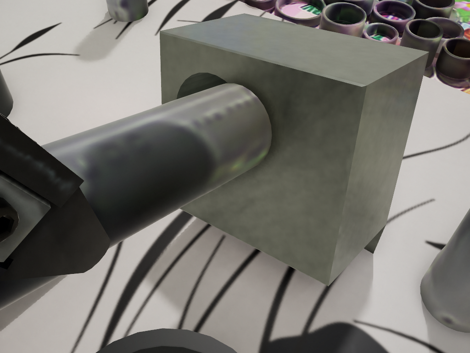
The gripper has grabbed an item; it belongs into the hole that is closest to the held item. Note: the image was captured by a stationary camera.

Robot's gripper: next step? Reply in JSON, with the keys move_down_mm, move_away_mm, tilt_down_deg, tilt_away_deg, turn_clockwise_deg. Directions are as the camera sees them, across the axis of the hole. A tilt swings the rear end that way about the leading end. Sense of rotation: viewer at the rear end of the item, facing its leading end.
{"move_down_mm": -4.7, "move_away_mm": 11.6, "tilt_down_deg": 1, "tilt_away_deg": 1, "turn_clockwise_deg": 0}

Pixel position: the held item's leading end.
(235, 126)

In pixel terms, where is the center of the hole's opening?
(210, 121)

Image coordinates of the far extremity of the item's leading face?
(207, 138)

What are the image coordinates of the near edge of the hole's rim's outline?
(243, 105)

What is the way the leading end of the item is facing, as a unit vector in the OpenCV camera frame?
[0.61, -0.35, 0.71]

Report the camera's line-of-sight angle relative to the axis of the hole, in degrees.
46°

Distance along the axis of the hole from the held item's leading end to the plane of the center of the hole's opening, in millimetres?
2.6 mm

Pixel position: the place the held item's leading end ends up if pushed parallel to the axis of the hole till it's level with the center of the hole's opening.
(241, 124)

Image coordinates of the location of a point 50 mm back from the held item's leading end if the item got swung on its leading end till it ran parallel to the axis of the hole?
(99, 190)
